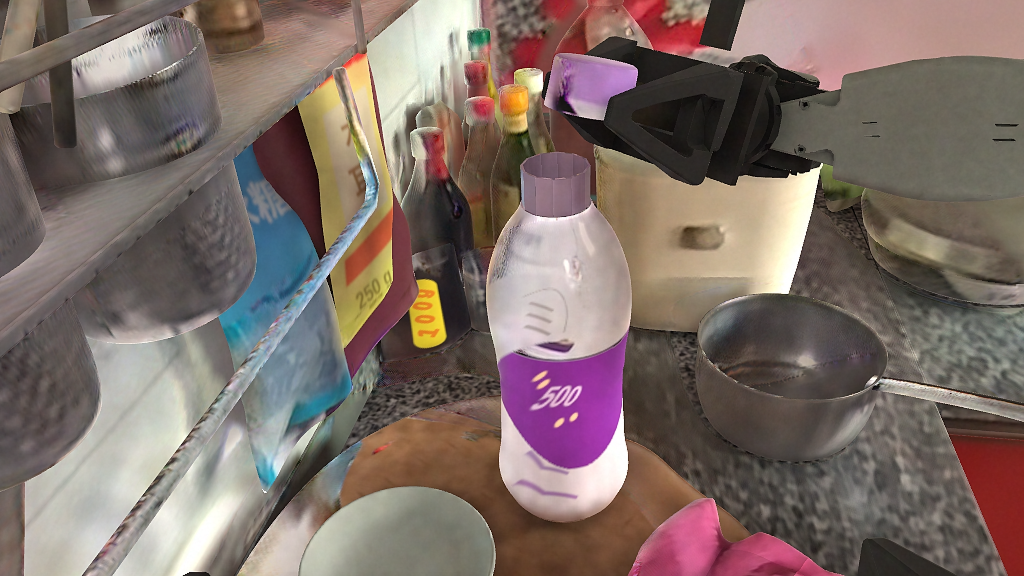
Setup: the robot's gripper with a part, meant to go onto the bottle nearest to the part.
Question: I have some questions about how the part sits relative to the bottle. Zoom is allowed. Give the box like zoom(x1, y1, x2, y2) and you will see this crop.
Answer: zoom(490, 50, 700, 260)
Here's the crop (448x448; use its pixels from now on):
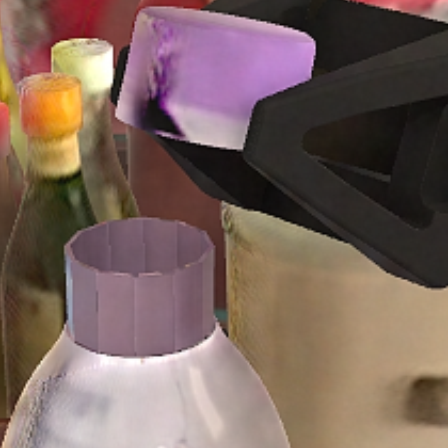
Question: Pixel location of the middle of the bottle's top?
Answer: (139, 245)
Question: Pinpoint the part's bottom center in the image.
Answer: (206, 132)
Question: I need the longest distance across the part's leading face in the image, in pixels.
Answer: 187
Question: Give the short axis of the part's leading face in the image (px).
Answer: 28
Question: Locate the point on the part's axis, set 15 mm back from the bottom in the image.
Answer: (217, 74)
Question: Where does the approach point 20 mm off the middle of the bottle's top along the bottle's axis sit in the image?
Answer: (138, 179)
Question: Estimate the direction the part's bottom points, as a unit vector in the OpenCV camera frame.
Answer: [-0.16, 0.92, 0.37]
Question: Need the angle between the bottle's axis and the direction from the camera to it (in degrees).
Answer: 67
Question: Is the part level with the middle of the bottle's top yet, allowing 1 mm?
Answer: no
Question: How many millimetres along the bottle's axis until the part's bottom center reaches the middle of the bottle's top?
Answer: 40.6 mm
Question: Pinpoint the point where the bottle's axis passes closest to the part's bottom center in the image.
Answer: (136, 107)
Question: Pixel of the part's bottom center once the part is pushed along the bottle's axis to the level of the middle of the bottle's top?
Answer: (205, 274)
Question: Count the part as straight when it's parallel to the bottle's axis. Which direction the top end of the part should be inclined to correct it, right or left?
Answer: It should be inclined to the left.
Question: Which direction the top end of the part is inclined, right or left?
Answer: It is inclined to the right.
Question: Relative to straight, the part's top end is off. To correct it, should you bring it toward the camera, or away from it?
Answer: toward
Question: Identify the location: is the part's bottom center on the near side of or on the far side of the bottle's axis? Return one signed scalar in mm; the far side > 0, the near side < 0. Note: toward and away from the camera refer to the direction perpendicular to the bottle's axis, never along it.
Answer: -20.8
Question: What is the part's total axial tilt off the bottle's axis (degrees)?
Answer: 15
